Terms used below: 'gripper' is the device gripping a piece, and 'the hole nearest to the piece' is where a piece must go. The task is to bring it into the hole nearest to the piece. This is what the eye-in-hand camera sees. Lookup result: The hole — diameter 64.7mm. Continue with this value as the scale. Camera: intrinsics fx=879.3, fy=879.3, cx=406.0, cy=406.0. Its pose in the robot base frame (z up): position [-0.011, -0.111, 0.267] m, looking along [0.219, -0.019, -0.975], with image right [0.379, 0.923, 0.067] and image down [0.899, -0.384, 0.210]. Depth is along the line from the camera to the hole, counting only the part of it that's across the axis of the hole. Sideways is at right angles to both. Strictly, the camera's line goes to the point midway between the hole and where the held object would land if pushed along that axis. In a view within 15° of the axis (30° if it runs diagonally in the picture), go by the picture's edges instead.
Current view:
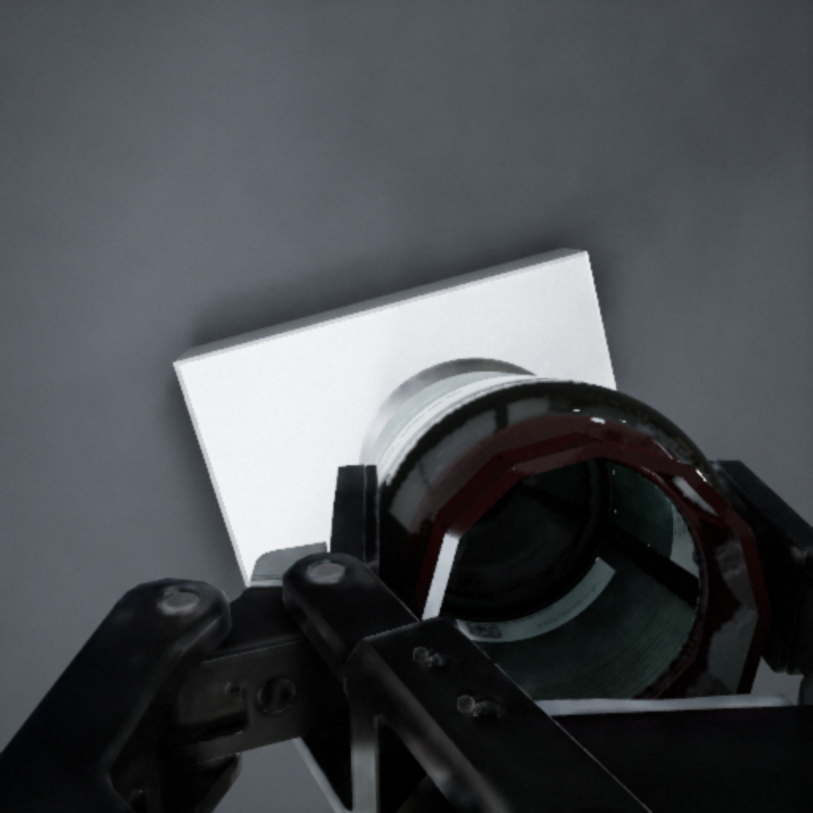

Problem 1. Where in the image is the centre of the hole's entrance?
(472, 470)
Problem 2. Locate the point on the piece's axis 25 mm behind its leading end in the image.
(498, 507)
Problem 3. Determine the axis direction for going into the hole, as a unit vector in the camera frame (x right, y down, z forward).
[-0.07, -0.21, 0.98]
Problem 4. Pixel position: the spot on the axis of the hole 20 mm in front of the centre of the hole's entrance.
(483, 491)
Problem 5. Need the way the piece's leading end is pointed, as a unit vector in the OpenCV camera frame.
[-0.05, -0.06, 1.00]
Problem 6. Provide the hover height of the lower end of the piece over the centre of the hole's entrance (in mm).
18
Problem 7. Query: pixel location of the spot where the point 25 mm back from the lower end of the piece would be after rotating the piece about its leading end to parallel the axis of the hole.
(499, 523)
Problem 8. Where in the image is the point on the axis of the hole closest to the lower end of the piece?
(481, 488)
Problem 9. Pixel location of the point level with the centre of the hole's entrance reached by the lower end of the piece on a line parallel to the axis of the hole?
(474, 472)
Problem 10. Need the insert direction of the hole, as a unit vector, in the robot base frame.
[0.00, 0.00, -1.00]
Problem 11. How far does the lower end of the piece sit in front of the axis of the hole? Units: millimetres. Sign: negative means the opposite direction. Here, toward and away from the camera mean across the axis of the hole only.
-1
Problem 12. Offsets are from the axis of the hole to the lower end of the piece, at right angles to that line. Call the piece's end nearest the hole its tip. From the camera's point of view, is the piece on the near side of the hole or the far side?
The far side.
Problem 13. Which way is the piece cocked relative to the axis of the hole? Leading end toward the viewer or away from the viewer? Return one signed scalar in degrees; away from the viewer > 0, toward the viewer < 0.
+8
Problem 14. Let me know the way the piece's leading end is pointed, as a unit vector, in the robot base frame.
[0.15, -0.05, -0.99]
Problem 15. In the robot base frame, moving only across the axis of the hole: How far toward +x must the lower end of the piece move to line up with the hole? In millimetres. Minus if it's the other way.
-1
